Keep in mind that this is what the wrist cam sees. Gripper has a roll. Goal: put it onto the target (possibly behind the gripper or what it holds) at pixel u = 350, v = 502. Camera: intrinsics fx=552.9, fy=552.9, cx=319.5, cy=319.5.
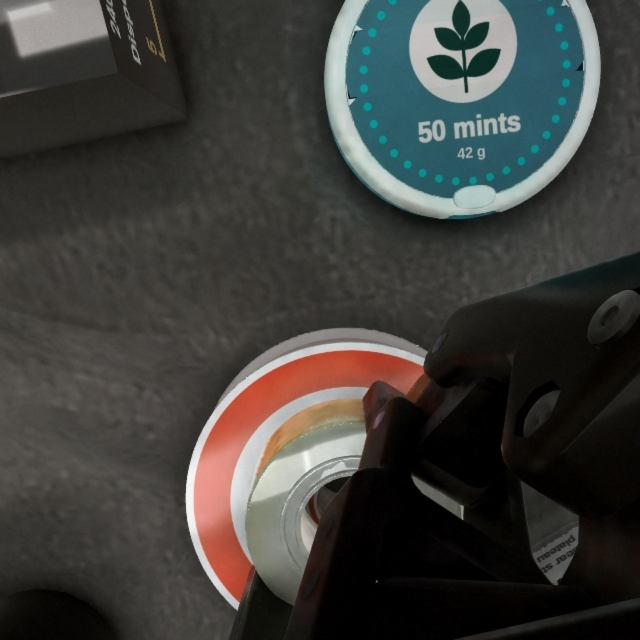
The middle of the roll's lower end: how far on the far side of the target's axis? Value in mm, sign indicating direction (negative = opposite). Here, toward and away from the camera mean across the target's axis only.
-8.4
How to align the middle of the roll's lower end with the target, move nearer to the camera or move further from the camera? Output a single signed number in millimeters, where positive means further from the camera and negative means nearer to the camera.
8.4
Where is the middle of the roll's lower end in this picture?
(347, 496)
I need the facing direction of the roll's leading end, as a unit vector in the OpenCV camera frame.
[-0.03, -0.15, 0.99]
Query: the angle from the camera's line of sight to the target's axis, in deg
28°
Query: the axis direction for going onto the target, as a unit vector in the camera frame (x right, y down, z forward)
[-0.02, -0.16, 0.99]
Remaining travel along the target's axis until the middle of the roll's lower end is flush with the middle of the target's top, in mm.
12.4 mm
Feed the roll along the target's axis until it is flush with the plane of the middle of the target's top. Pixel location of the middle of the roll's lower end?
(344, 476)
